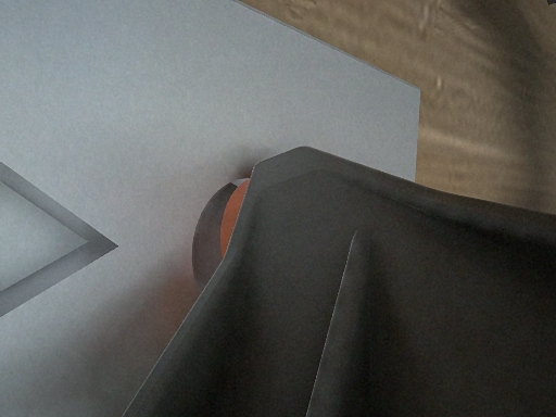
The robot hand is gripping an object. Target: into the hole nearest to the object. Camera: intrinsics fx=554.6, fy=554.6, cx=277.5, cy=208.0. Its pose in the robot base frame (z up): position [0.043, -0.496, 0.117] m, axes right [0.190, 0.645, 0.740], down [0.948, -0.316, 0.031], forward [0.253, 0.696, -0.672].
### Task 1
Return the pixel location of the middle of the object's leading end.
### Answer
[262, 237]

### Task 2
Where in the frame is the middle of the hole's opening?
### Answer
[247, 249]

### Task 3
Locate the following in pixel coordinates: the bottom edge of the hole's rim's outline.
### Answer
[240, 320]

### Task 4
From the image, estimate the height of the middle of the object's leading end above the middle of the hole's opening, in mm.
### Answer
2.8

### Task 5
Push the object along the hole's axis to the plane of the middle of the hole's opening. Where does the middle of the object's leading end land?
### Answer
[253, 236]

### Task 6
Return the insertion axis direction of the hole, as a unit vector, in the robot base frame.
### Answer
[0.00, 0.00, -1.00]

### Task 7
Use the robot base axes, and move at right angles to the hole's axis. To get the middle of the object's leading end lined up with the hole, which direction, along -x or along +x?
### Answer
+x

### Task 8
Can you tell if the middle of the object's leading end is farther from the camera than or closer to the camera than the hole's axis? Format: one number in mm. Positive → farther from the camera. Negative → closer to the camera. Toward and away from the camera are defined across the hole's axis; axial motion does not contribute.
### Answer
1.4

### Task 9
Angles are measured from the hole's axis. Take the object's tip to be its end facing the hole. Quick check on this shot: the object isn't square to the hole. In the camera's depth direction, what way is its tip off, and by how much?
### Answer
Toward the camera, 5°

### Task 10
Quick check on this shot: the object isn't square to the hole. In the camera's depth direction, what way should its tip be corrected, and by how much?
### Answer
Away from the camera, 5°

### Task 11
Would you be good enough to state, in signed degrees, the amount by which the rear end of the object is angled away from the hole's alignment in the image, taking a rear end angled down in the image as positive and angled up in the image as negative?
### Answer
-4°

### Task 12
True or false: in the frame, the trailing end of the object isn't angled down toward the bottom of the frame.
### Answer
True
